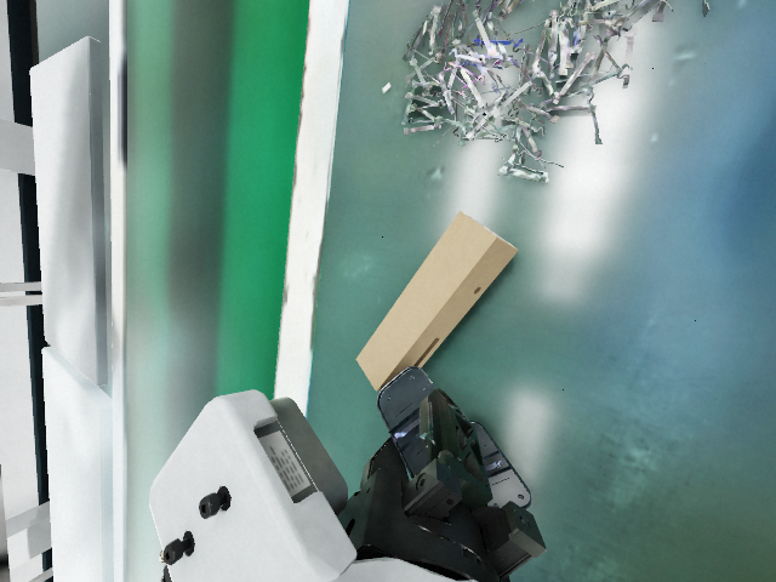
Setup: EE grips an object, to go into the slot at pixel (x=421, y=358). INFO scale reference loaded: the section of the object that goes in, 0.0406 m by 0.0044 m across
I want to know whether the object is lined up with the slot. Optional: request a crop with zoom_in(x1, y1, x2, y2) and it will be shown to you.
zoom_in(320, 320, 470, 470)
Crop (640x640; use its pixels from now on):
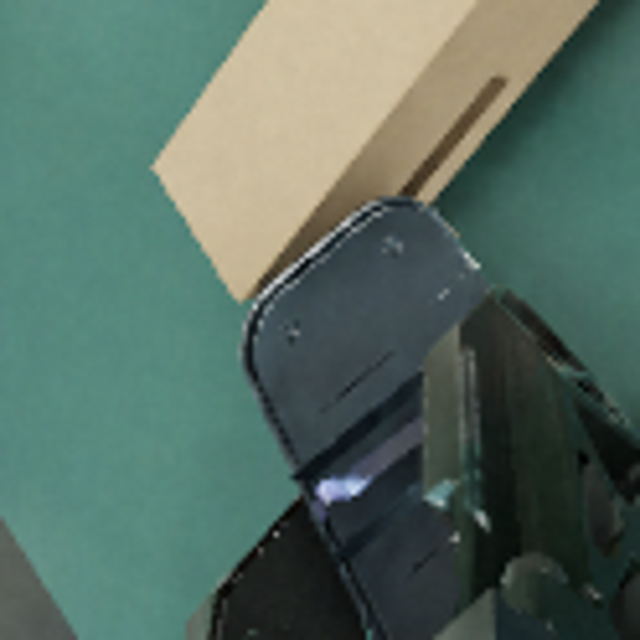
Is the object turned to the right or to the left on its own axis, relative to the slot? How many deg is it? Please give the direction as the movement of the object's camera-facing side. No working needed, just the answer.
Right, 24 degrees
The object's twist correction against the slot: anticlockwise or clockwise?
The twist correction is anticlockwise.
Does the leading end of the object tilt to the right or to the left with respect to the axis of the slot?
Right
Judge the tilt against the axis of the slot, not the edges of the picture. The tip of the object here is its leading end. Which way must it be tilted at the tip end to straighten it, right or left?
left
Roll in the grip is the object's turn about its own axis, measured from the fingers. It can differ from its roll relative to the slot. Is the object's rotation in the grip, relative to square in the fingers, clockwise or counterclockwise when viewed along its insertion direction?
Clockwise
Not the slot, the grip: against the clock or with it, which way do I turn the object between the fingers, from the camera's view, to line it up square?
against
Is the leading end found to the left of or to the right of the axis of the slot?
Left
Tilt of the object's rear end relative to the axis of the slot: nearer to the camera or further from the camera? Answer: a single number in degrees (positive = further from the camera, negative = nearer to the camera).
-10
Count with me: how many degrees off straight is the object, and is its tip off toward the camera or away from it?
10 degrees, away from the camera.
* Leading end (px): (317, 250)
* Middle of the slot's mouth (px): (431, 164)
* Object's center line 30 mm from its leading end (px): (409, 406)
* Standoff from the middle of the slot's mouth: 1.8 mm
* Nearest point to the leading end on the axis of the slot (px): (438, 172)
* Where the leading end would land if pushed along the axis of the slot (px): (311, 242)
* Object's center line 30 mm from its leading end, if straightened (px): (425, 408)
